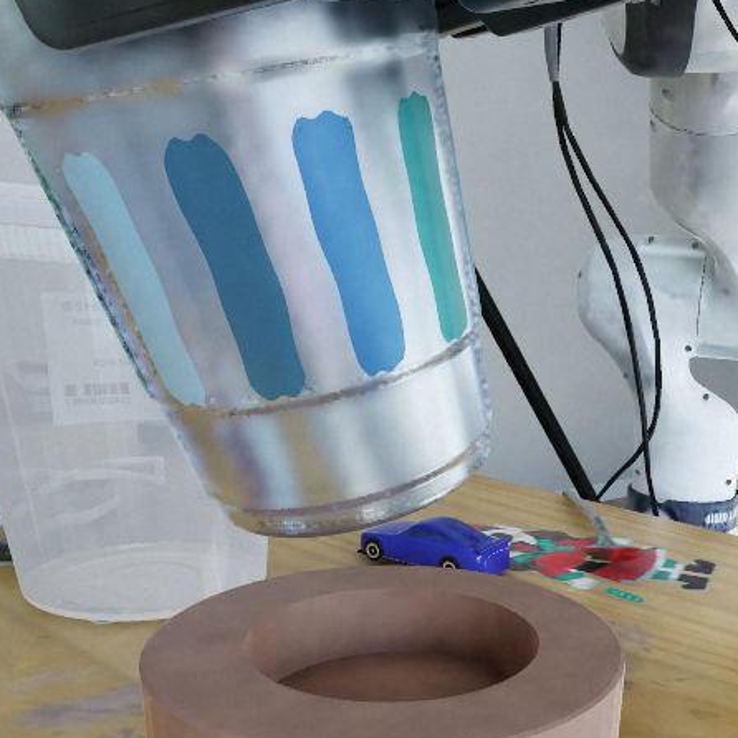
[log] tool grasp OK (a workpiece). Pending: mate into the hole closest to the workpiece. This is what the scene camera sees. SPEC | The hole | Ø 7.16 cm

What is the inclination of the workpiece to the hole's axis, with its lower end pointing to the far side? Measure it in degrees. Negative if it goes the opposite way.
11.3
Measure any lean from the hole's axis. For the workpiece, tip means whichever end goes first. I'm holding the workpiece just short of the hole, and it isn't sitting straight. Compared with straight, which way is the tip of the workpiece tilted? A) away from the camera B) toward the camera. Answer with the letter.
A
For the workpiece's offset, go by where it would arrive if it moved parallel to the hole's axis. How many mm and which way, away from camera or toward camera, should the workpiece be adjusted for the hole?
11 mm toward the camera.
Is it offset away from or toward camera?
Away
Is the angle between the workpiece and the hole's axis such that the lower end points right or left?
Right
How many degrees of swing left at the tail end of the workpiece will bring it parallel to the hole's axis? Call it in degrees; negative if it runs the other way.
-15.1
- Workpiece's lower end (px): (359, 472)
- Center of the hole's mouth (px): (397, 636)
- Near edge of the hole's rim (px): (400, 702)
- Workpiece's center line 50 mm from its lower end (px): (291, 259)
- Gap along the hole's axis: 39 mm
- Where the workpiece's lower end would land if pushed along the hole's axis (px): (361, 620)
